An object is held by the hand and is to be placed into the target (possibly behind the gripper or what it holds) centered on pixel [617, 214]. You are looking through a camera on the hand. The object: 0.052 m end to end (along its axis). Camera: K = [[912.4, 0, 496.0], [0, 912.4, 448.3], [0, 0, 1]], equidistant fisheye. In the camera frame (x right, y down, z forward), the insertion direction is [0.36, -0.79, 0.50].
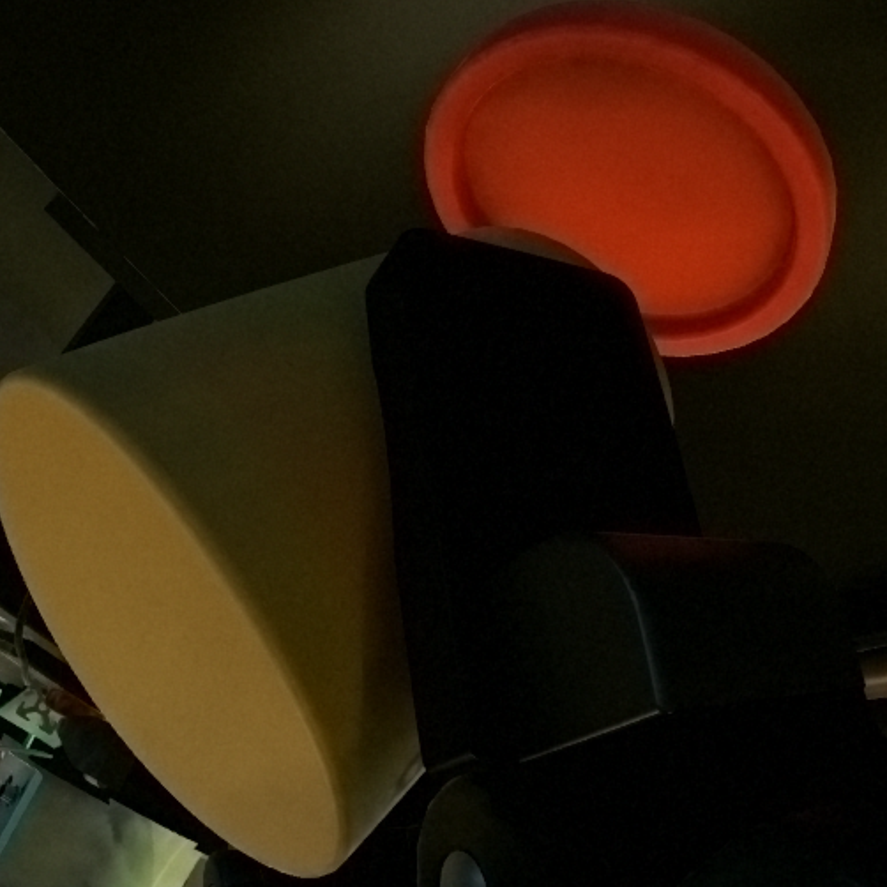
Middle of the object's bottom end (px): (525,388)
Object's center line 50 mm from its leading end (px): (155,633)
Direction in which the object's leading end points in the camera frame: [0.60, -0.42, 0.68]
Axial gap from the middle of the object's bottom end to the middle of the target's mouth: 28.1 mm
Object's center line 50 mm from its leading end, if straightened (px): (330,814)
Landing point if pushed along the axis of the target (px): (600,226)
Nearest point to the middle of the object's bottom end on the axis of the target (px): (543,378)
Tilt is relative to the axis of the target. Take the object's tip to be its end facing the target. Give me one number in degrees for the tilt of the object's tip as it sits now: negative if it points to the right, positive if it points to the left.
-22°
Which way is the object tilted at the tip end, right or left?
Right
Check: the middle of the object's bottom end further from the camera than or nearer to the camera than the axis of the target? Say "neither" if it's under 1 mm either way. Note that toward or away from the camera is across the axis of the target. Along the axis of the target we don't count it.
Further
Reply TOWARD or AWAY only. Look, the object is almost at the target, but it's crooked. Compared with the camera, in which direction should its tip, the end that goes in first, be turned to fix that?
TOWARD
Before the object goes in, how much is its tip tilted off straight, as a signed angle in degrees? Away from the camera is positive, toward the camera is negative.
+17°
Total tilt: 27 deg
